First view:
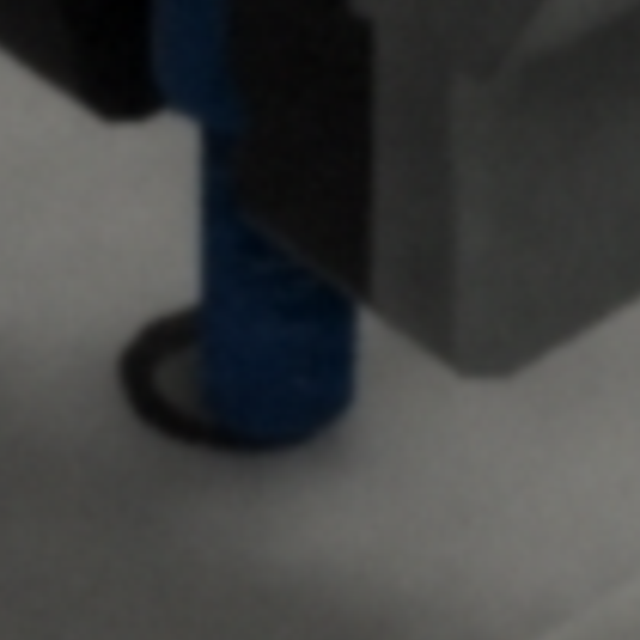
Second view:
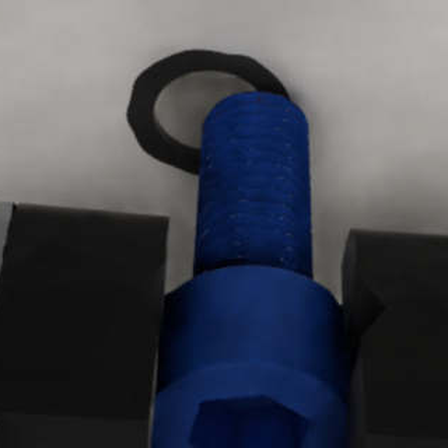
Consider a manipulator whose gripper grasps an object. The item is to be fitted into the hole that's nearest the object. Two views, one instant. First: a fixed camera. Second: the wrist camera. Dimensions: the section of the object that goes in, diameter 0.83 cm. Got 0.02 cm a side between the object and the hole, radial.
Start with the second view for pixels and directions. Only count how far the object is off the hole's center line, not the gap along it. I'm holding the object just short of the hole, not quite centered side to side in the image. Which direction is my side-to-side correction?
Leftward.

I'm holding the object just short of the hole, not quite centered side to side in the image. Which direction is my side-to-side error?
Rightward.
